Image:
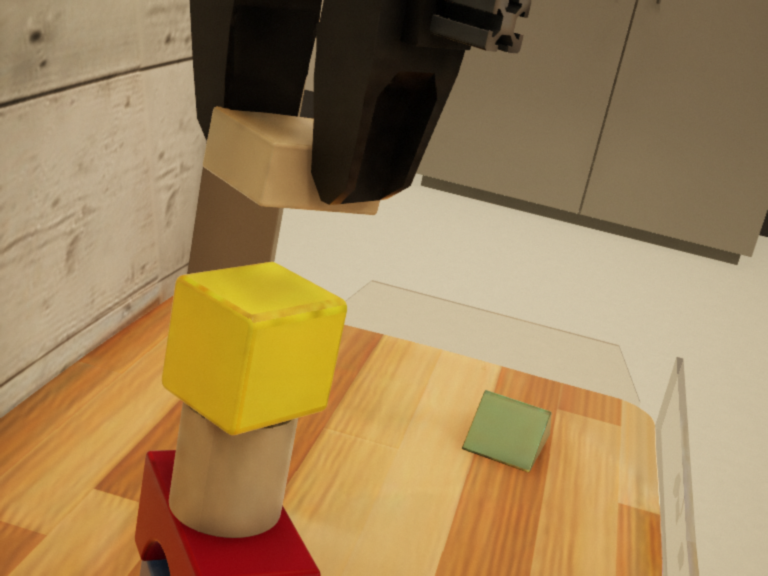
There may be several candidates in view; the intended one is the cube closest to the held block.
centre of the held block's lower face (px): (288, 191)
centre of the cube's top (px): (264, 285)
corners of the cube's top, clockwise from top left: (177, 270), (274, 258), (350, 301), (252, 318)
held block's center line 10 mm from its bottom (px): (297, 147)
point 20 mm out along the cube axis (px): (278, 204)
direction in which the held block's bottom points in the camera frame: [-0.23, 0.93, 0.28]
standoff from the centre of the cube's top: 24.0 mm
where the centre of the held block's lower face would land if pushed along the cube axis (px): (270, 290)
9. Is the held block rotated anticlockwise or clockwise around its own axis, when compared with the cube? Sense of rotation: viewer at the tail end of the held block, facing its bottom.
clockwise
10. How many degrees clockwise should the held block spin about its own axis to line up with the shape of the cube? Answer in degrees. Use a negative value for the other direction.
-13
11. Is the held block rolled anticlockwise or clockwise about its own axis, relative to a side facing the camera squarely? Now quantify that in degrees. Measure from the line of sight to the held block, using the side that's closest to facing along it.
31° anticlockwise
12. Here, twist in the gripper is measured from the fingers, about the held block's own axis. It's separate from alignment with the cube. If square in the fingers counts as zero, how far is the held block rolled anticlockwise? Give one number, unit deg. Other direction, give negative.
-11
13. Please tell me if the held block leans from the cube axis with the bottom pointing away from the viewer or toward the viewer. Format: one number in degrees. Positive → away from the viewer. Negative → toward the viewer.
-3
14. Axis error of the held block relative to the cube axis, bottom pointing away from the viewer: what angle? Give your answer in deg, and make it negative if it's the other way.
-3
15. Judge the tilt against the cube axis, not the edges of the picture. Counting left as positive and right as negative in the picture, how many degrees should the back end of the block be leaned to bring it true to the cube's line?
2°
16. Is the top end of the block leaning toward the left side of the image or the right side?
Right side
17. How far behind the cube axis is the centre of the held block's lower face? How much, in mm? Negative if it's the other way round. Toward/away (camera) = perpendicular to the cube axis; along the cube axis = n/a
-2.2
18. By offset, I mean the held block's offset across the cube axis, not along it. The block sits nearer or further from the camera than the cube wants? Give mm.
Nearer, 2.2 mm.
